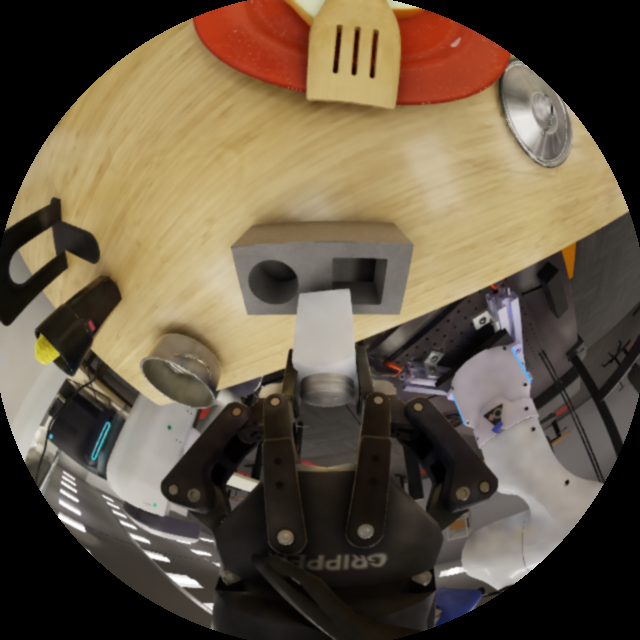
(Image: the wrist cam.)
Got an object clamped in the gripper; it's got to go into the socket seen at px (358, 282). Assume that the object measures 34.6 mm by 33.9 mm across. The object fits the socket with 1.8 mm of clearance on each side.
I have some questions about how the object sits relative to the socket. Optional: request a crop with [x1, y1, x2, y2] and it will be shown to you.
[200, 190, 460, 450]
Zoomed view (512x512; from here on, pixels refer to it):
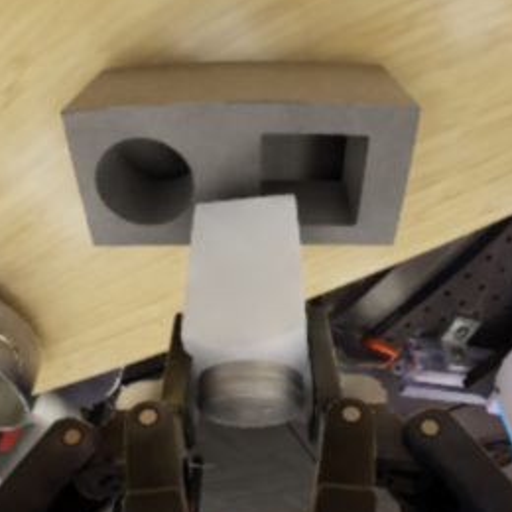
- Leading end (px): (251, 232)
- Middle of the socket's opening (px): (312, 182)
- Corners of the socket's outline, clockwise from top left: (260, 133), (369, 135), (356, 225), (260, 225)
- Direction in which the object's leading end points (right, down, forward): [0.02, -0.78, 0.63]
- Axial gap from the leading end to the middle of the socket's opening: 9 mm
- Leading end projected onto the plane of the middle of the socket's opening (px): (251, 217)
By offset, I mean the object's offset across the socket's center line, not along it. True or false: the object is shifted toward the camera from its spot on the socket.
False
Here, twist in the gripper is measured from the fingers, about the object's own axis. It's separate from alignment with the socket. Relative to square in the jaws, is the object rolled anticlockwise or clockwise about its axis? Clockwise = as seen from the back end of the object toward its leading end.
Anticlockwise
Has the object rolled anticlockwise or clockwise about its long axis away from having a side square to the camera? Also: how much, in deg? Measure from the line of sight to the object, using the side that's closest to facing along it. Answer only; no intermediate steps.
8° anticlockwise
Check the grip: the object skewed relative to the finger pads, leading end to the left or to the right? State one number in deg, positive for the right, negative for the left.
1
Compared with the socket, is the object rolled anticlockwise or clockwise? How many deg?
8° anticlockwise
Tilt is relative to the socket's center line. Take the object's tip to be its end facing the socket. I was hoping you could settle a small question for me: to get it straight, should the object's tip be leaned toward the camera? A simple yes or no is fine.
No
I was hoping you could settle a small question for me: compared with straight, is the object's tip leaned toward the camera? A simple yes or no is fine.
Yes
